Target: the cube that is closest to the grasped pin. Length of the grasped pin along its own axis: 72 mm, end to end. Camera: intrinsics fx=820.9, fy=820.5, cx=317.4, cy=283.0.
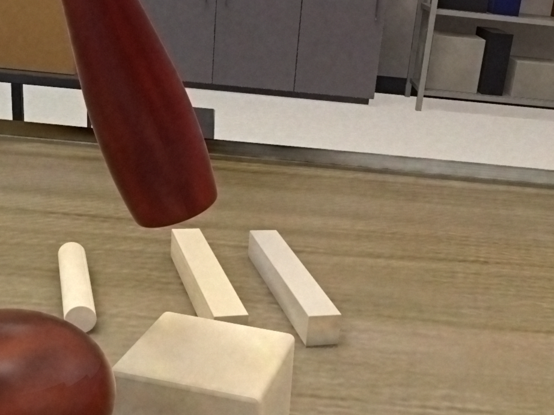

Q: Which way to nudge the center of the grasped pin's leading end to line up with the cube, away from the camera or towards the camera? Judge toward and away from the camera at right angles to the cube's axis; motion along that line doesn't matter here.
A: towards
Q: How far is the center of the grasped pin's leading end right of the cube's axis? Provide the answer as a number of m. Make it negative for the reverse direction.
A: -0.0072
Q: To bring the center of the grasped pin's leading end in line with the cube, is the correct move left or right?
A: right
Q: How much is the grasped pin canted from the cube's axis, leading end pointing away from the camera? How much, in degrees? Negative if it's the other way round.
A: +3
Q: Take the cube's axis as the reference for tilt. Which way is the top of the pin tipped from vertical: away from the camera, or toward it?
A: toward
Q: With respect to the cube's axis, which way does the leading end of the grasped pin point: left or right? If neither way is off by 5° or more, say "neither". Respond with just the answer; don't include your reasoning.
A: right
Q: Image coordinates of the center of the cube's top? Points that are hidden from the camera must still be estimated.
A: (207, 349)
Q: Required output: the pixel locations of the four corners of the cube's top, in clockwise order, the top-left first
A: (164, 308), (296, 332), (260, 399), (106, 368)
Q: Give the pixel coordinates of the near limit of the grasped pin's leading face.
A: (176, 225)
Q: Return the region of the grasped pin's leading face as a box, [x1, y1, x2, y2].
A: [135, 189, 219, 230]
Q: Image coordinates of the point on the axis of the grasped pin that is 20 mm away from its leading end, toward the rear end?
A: (140, 112)
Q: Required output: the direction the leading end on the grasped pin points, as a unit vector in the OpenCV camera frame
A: [0.26, 0.85, 0.46]
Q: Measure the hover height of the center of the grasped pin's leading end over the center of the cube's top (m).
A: 0.0262
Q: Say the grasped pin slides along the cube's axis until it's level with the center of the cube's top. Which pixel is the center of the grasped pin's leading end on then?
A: (173, 329)
